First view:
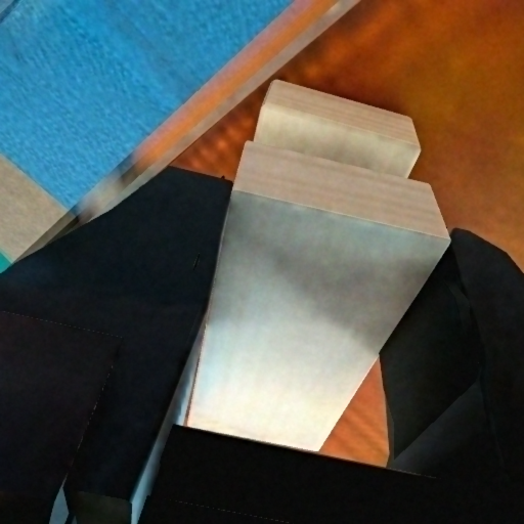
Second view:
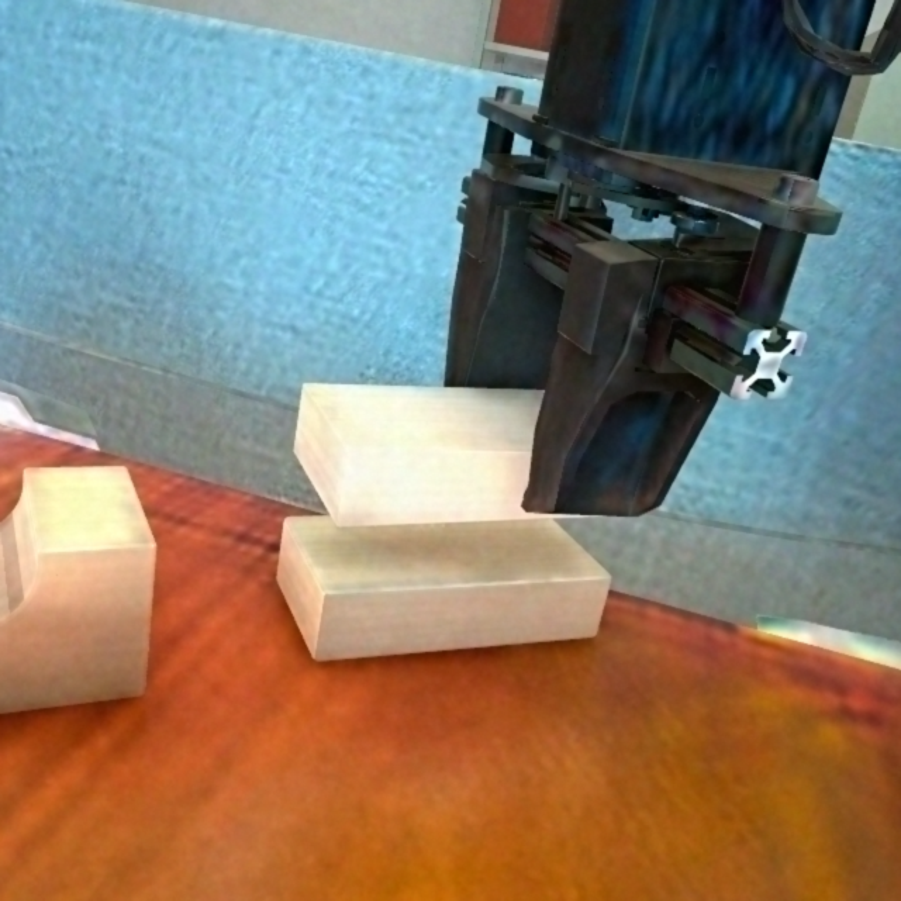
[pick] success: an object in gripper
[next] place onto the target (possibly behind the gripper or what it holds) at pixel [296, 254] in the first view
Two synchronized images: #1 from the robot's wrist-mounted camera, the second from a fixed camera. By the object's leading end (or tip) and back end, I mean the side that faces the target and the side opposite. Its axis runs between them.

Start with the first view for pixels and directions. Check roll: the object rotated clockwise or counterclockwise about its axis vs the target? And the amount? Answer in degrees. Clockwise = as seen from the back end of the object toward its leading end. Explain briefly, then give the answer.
Across its leading end, its midline runs from (217, 281) to (361, 312)
Matched to the target, that would run from (217, 280) to (361, 313)
So it's rolled about 1° counterclockwise
So: 1 degree counterclockwise

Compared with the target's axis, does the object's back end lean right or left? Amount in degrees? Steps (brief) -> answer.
Leading end at (290, 297)
10 mm back along its center line: (288, 336)
If it were straight, that would be at (285, 335)
The difference has a component of 2.9 px right
At about 5.59 px/mm, that's 2.9 / 5.59 = 0.5 mm
Its back end leans asin(0.5 / 10) = 3° that way, so its leading end points left
So: 3 degrees right

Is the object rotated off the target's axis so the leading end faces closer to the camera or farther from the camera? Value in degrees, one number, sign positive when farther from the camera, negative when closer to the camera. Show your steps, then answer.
If it were straight, the object would be seen about 44° from end-on
It's seen about 45° from end-on
Its back end leans 45 - 44 = 1° farther from the camera, so its leading end points closer to the camera
So: -1

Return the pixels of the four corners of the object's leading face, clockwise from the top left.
(245, 139), (431, 183), (318, 394), (200, 370)

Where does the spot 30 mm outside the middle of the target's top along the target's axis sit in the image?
(281, 363)

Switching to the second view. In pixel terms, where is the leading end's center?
(462, 483)

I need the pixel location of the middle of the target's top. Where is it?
(449, 546)

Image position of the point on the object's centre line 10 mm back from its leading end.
(472, 437)

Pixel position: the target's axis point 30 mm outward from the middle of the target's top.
(478, 406)

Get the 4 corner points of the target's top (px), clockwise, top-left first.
(281, 514), (545, 509), (616, 577), (323, 593)

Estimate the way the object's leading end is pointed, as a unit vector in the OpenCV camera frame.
[-0.19, 0.89, 0.40]

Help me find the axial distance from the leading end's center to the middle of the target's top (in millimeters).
13.8

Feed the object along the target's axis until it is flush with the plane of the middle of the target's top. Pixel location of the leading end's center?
(449, 545)

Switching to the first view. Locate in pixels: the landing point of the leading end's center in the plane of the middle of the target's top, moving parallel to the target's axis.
(296, 254)
